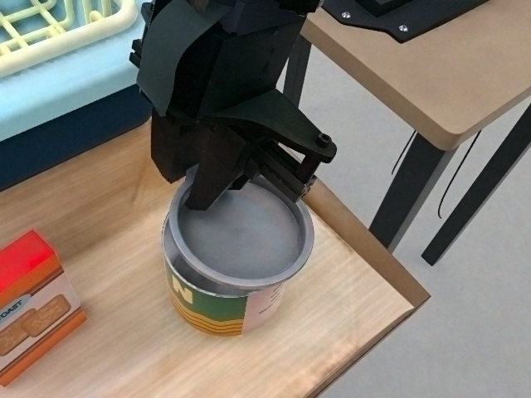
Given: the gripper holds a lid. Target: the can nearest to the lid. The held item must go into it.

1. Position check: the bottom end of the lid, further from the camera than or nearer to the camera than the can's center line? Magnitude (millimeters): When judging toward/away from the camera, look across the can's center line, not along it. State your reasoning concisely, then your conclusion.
Lower end at (239, 231), can at (230, 234)
Gap along the axis ≈ 8.0 mm
Pushed straight in, it lands at (238, 240)
Its miss has a component of 4.2 px nearer to the camera
Scale that way ≈ 1.81 px/mm
Offset = 4.2 / 1.81 = 2.3 mm
=> nearer, 2.3 mm
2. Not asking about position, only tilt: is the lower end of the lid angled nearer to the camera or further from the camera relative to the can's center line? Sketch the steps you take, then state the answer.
If it were straight, the lid would be seen about 31° from end-on
It's seen about 36° from end-on
Its upper end leans 36 - 31 = 5° further from the camera, so its lower end points nearer to the camera
=> nearer
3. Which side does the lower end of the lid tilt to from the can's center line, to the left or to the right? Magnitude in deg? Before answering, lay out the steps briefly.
Lower end at (239, 231)
10 mm back along its center line: (244, 218)
If it were straight, that would be at (241, 219)
The difference has a component of 3.5 px to the right
At about 2.24 px/mm, that's 3.5 / 2.24 = 1.6 mm
Its upper end leans asin(1.6 / 10) = 9° that way, so its lower end points to the left
=> left, 9 degrees
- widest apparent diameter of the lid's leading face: 126 px
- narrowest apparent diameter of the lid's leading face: 101 px
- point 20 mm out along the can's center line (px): (231, 212)
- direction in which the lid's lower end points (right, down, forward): [-0.26, 0.60, 0.76]
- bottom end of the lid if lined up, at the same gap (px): (230, 226)
